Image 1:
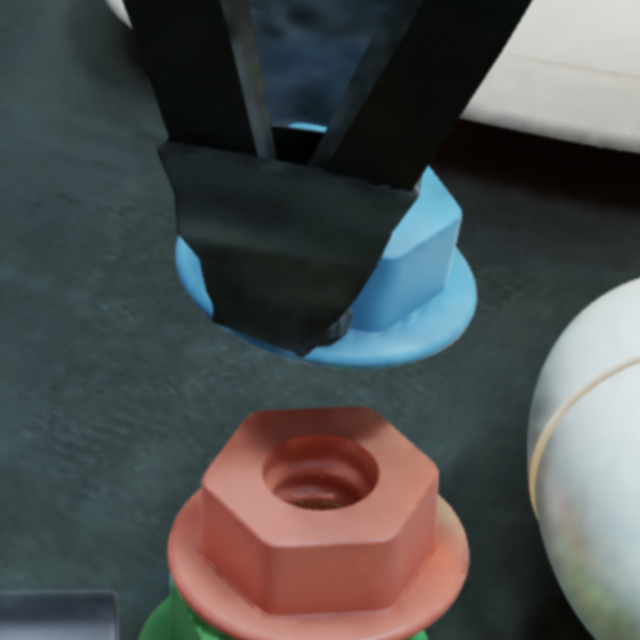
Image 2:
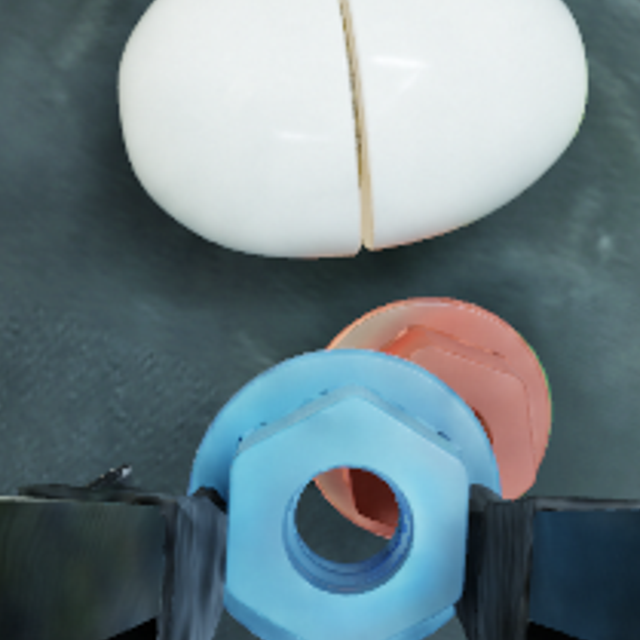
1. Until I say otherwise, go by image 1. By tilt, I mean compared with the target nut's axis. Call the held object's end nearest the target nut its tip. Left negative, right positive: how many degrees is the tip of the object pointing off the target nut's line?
-9°
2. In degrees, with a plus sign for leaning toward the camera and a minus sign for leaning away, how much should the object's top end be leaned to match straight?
+3°
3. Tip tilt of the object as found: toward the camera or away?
As found, the tip is tilted 3° toward the camera.
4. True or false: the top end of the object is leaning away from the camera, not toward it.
True
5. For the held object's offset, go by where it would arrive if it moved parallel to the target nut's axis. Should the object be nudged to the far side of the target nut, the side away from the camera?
No
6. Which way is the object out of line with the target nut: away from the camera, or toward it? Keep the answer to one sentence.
It is out of line away from the camera.
